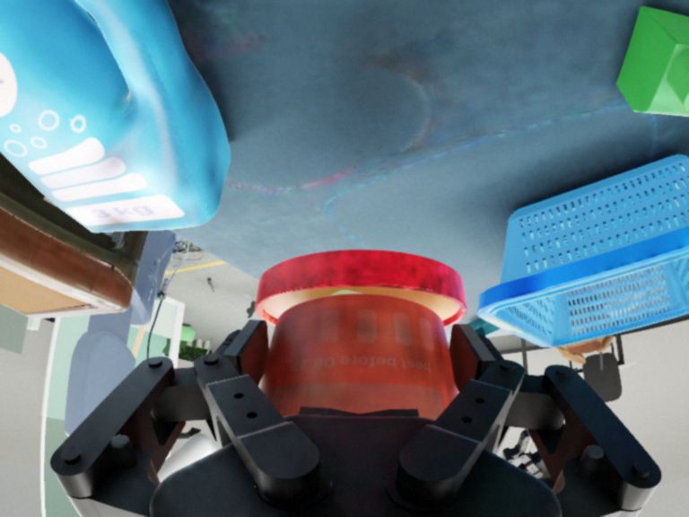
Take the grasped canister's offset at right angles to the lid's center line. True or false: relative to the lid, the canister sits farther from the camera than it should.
False
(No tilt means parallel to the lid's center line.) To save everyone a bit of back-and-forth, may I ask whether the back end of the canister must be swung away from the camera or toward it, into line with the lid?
Away
